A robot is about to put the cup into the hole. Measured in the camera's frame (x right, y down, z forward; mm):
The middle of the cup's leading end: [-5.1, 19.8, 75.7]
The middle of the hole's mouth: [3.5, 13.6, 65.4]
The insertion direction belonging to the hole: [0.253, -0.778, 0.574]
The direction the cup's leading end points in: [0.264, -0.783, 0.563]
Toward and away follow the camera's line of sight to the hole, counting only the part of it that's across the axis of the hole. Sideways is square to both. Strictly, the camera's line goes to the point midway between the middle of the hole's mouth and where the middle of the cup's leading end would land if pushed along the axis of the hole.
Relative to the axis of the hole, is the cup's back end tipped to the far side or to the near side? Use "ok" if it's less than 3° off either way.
ok

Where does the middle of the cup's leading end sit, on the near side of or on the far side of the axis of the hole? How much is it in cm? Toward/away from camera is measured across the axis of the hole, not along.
far side, 1.30 cm

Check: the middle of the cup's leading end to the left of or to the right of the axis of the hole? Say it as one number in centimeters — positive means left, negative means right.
0.71

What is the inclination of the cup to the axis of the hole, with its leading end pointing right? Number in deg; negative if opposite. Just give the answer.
1
